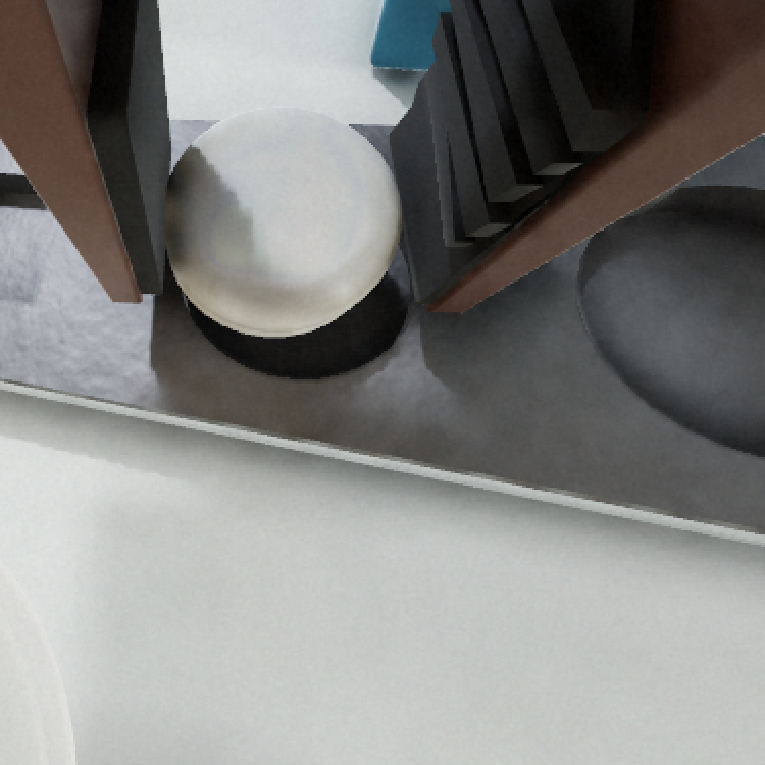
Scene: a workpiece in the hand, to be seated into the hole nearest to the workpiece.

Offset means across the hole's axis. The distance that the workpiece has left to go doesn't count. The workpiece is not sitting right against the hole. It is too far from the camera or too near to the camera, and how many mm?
Too far from the camera, by 3 mm.
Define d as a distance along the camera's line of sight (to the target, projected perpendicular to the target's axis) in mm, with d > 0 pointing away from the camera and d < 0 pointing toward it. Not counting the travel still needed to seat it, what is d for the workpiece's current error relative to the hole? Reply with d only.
3
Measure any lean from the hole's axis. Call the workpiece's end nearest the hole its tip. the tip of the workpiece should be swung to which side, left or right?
right
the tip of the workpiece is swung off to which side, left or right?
left
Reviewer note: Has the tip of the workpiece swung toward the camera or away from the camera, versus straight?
The tip has swung 7° away from the camera.
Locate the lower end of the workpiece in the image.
[268, 236]
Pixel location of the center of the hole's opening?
[294, 263]
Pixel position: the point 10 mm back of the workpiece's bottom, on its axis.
[277, 212]
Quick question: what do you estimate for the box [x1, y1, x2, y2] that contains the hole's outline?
[179, 164, 423, 379]
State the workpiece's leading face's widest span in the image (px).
211
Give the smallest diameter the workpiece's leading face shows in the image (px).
194
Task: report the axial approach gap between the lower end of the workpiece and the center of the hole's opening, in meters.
0.004
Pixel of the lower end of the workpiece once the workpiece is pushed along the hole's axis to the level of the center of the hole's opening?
[268, 247]
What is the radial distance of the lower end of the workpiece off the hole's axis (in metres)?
0.005
